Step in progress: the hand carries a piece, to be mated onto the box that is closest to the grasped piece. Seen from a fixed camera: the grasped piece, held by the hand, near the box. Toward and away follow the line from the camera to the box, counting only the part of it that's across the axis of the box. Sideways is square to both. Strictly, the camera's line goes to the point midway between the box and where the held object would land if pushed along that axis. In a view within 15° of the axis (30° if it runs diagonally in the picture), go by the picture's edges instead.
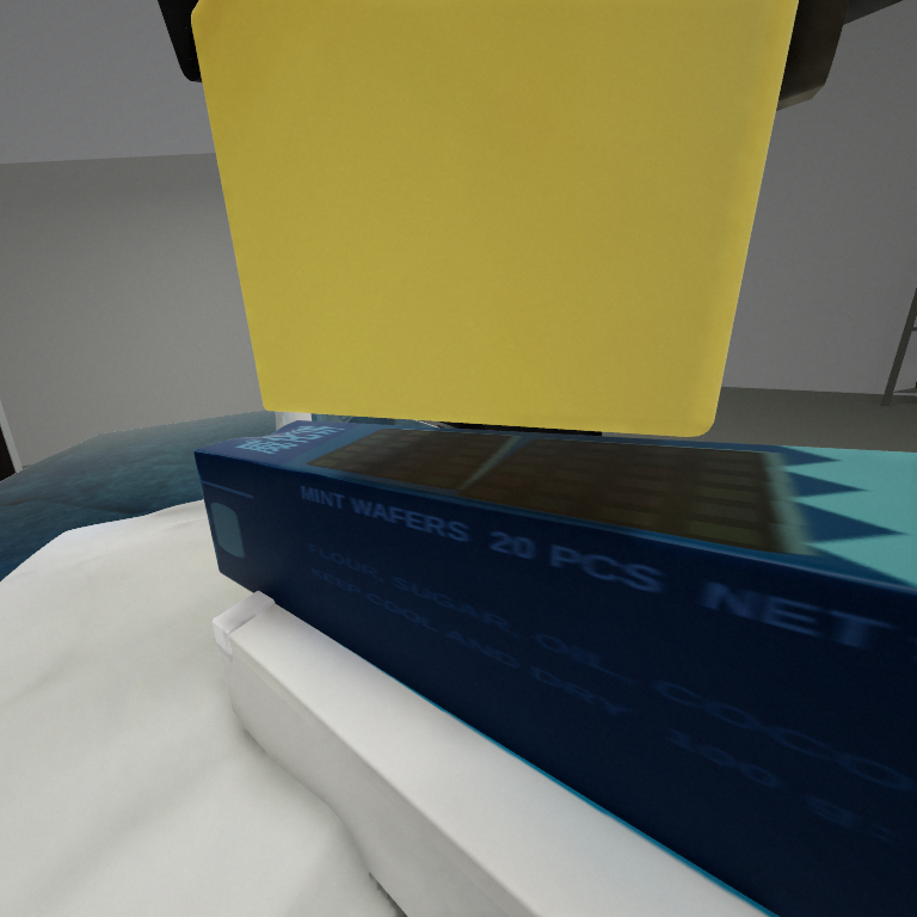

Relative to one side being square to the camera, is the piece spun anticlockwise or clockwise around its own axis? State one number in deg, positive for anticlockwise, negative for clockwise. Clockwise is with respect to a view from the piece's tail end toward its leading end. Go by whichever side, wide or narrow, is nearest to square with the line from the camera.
-22.1

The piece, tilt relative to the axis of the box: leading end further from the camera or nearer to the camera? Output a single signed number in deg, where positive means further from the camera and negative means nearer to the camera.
3.8

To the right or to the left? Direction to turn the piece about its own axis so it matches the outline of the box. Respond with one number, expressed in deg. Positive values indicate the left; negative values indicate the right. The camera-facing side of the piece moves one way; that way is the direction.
-1.4
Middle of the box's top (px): (491, 457)
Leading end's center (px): (482, 379)
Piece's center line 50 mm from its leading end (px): (479, 97)
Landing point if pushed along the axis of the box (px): (481, 456)
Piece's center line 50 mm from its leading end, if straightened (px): (484, 105)
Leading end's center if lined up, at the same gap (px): (493, 378)
